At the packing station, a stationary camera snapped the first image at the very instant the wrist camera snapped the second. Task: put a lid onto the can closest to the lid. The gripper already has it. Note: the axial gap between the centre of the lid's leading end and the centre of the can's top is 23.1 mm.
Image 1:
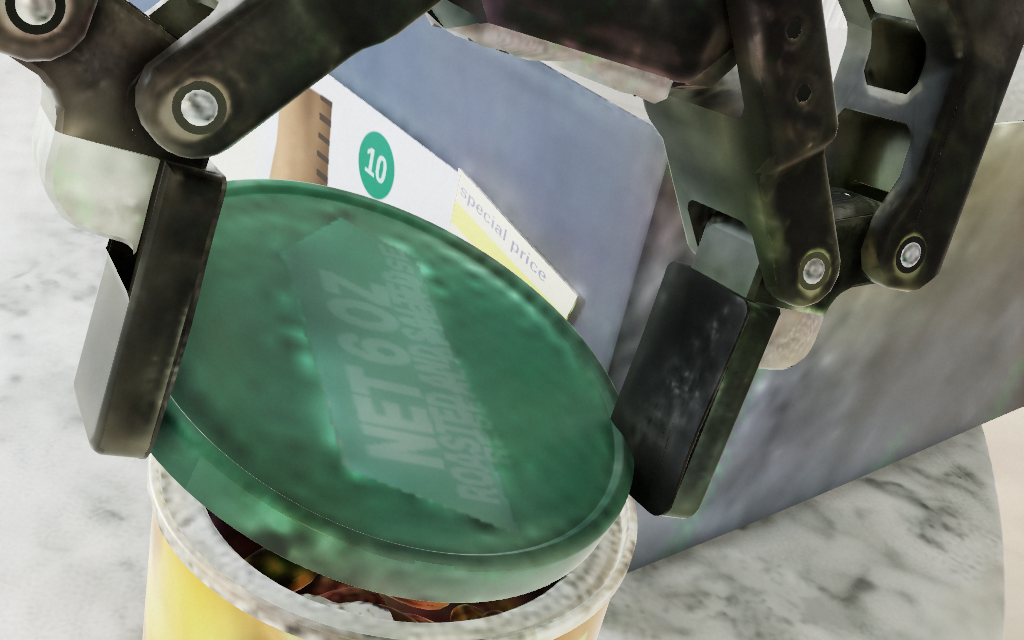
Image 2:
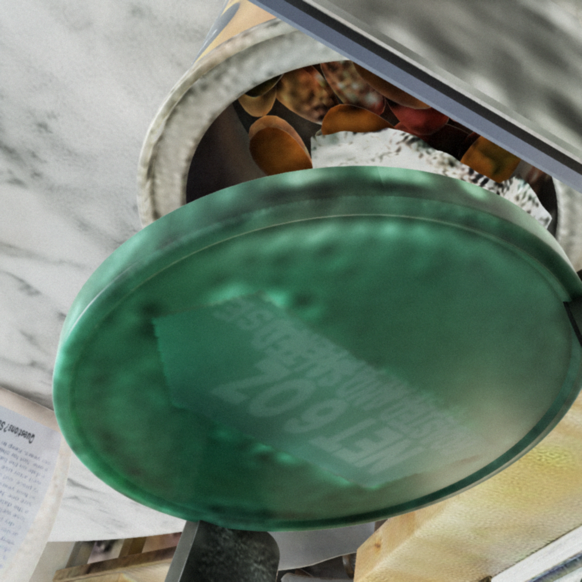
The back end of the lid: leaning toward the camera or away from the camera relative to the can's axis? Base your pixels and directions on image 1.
Toward
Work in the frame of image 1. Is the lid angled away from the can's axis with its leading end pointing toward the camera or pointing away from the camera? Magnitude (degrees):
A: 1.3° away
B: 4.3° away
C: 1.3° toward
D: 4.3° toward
B
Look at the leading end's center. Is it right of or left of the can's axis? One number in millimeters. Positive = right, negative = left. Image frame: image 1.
-6.9
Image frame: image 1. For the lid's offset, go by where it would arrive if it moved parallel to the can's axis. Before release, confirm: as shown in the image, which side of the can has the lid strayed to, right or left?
Left
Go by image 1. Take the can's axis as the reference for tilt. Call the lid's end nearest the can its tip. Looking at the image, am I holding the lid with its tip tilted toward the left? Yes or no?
Yes
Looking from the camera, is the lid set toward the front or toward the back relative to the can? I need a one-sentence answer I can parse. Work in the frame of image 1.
It is set toward the front.
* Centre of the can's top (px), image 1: (401, 469)
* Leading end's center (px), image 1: (376, 380)
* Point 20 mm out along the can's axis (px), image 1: (420, 375)
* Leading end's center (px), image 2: (324, 378)
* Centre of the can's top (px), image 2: (359, 243)
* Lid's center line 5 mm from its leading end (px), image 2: (327, 402)
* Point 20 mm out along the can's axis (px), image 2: (347, 326)
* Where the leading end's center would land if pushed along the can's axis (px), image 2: (340, 282)
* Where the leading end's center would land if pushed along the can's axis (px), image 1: (355, 493)
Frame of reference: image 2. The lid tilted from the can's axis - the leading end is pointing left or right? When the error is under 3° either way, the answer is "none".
Left
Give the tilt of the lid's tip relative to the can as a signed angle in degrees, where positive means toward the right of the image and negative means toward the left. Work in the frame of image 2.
-15.3°
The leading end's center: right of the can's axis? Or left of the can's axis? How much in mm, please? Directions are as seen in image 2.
2.5 mm left
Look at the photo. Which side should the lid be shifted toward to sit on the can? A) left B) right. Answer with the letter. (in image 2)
B
